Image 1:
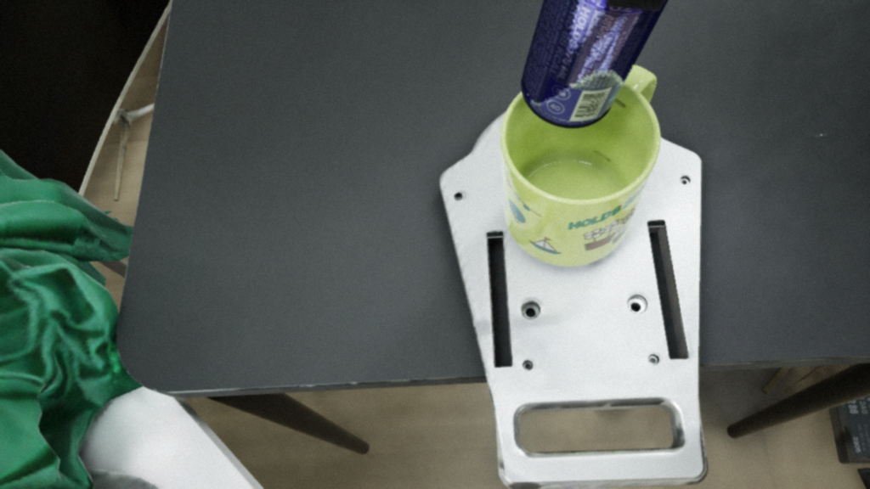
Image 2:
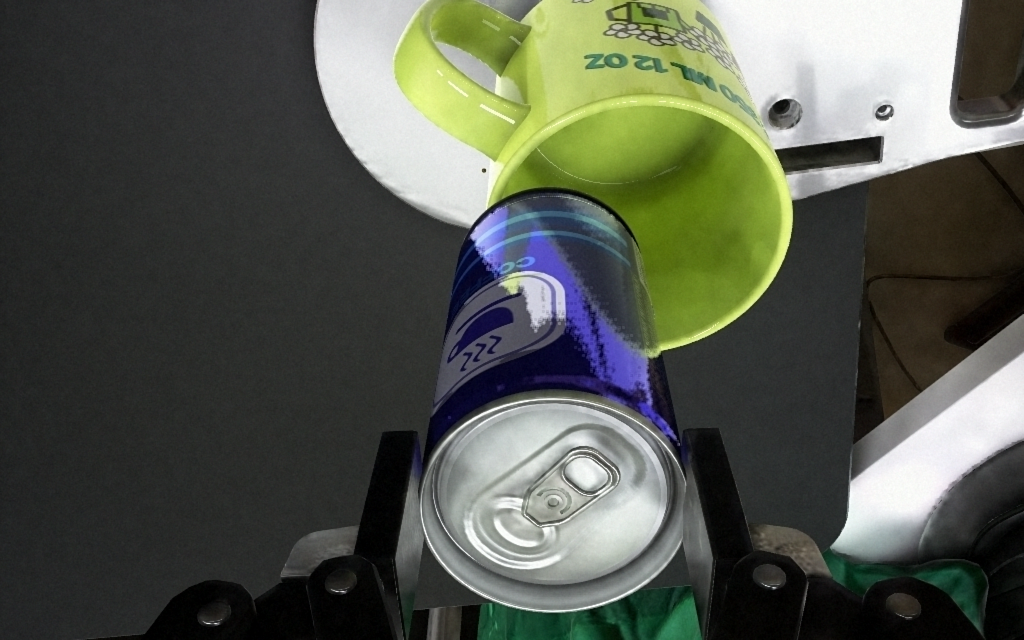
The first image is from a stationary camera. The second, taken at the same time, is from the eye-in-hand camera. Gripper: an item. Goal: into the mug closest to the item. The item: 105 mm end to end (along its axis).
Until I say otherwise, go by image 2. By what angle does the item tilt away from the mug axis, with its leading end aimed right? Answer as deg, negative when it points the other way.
0
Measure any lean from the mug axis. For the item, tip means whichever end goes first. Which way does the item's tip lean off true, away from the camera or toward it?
Away
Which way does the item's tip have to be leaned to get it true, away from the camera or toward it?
Toward
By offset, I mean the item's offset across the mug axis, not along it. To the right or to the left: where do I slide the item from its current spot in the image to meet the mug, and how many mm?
To the right, 25 mm
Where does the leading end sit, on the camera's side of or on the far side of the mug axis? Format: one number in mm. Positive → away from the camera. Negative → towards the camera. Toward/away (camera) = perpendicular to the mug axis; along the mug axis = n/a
5
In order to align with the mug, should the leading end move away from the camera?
no
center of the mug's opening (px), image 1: [579, 133]
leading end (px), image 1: [567, 88]
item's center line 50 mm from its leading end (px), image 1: [592, 26]
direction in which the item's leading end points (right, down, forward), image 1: [-0.05, 0.38, 0.92]
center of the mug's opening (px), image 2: [637, 237]
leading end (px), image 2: [549, 273]
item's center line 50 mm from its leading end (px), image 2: [551, 364]
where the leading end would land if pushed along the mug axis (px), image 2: [549, 260]
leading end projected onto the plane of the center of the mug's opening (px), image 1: [566, 95]
